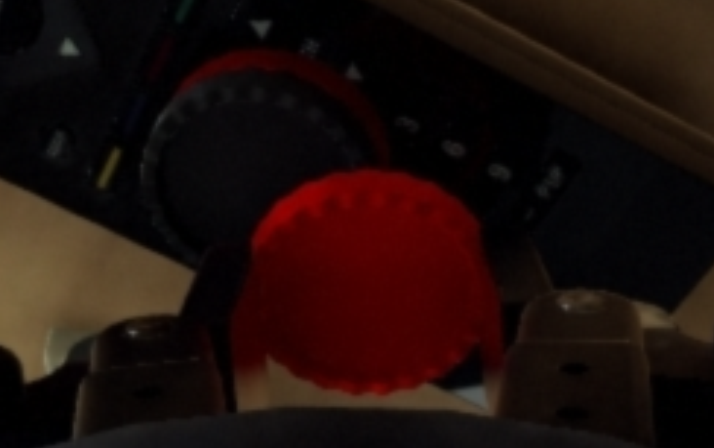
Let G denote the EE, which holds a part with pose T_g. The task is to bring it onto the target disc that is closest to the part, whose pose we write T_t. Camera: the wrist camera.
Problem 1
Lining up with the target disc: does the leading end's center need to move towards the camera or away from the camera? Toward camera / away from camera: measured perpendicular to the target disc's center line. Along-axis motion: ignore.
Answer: Towards
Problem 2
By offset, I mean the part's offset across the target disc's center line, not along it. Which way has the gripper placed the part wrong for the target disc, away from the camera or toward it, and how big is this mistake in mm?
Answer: Away from the camera, 1.9 mm.
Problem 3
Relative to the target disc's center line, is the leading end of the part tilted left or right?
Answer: Left
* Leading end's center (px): [368, 272]
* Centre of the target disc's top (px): [257, 195]
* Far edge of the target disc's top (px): [235, 287]
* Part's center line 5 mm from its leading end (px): [369, 294]
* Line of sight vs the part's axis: 36°
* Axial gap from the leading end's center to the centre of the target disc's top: 7.9 mm
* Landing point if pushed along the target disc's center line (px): [375, 239]
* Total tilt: 8°
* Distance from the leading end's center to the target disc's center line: 17.5 mm
